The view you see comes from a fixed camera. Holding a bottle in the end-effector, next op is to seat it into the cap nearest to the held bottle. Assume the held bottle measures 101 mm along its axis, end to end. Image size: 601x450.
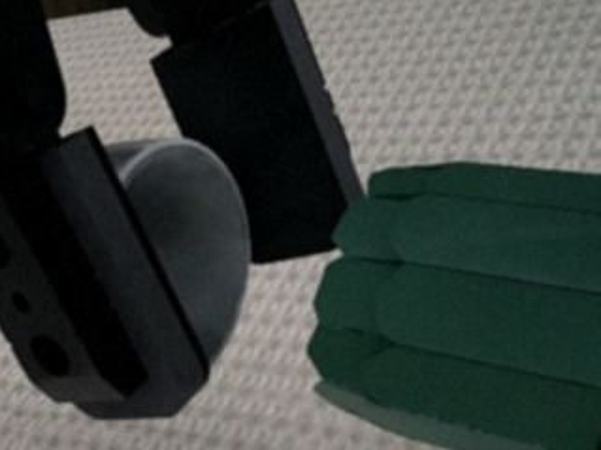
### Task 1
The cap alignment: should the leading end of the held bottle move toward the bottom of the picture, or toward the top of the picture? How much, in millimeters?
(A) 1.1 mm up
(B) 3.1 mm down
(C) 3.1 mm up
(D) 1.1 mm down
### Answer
A

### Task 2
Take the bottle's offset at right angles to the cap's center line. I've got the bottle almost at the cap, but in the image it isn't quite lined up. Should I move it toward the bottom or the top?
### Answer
top

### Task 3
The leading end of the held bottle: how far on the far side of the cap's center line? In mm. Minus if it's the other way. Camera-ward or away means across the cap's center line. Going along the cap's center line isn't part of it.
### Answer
-1.6

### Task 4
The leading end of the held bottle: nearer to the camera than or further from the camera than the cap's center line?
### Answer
nearer

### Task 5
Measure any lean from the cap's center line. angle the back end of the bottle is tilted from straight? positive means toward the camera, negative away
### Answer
-9°

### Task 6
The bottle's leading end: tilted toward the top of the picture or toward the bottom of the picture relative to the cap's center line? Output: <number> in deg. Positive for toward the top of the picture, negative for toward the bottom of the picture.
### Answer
7

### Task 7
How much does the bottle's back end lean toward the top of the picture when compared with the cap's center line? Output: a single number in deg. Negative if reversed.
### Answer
-7
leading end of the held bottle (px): (357, 288)
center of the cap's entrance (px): (177, 270)
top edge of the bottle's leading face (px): (387, 165)
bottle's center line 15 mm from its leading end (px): (484, 311)
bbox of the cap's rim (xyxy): [101, 153, 243, 381]
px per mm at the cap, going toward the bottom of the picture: 6.7
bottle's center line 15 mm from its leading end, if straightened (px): (481, 295)
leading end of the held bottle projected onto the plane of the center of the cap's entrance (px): (170, 277)
